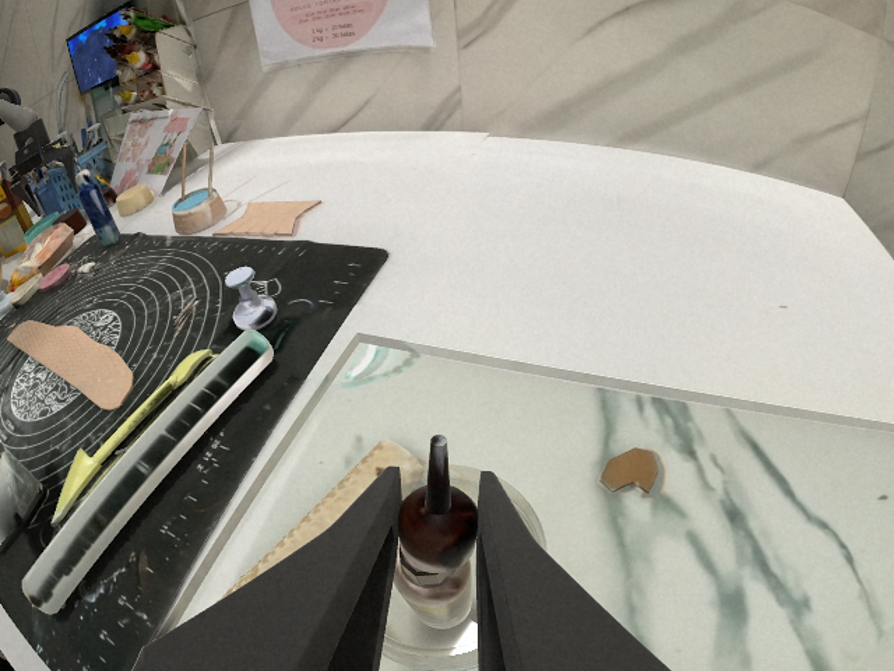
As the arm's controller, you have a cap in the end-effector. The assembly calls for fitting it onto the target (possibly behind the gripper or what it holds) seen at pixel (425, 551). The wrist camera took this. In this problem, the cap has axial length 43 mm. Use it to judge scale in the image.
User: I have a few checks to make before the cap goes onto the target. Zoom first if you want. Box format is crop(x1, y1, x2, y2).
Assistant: crop(340, 390, 590, 640)
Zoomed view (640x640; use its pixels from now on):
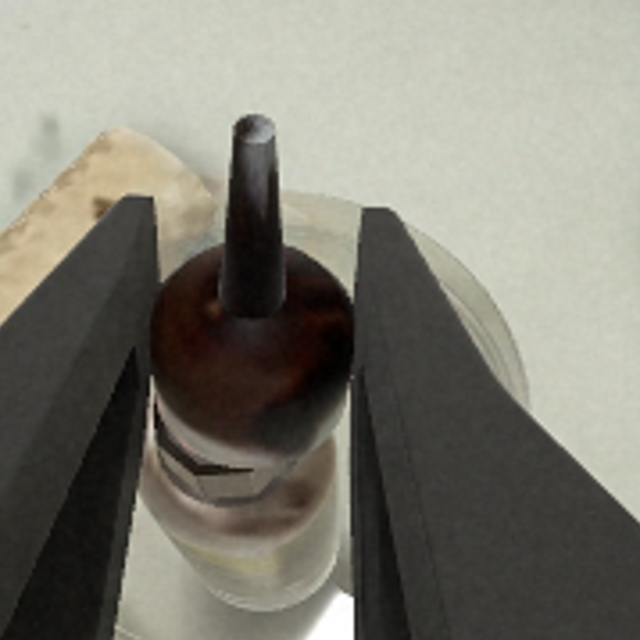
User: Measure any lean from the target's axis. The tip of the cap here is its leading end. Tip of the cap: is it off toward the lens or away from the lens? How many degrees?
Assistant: Toward the lens, 8°
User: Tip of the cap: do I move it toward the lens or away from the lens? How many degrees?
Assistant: Away from the lens, 8°
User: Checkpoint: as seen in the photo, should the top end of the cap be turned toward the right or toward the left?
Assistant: left
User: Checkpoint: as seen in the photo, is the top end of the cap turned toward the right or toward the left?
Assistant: right
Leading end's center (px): (251, 391)
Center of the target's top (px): (219, 413)
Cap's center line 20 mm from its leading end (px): (252, 287)
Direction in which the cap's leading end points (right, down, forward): [-0.02, 0.83, 0.55]
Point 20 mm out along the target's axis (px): (197, 349)
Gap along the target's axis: 6.9 mm
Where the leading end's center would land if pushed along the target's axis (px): (256, 411)
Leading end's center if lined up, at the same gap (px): (212, 393)
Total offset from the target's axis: 4.1 mm
